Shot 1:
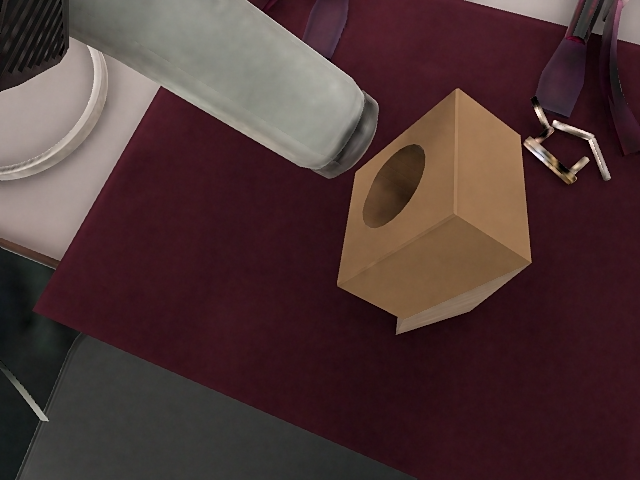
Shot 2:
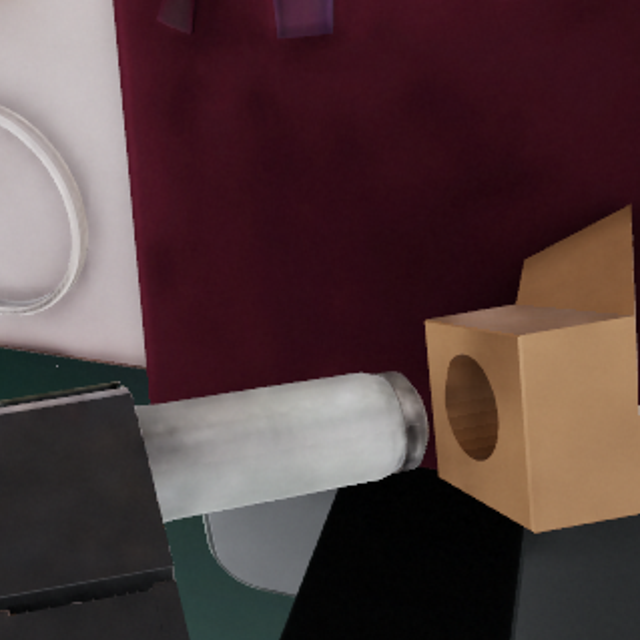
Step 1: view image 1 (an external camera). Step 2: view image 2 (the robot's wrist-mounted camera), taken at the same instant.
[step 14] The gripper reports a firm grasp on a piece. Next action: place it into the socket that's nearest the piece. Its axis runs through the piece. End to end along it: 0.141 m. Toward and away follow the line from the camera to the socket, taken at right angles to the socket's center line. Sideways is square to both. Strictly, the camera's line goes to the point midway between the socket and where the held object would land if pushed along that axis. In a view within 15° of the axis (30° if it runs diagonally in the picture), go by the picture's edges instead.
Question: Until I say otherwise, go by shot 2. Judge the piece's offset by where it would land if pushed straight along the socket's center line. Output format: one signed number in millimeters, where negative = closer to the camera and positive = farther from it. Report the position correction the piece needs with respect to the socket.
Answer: 4.8
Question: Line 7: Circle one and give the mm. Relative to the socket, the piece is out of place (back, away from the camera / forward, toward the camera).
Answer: Forward, toward the camera, 4.8 mm
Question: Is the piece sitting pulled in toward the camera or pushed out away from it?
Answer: Pulled in toward the camera, 4.8 mm.
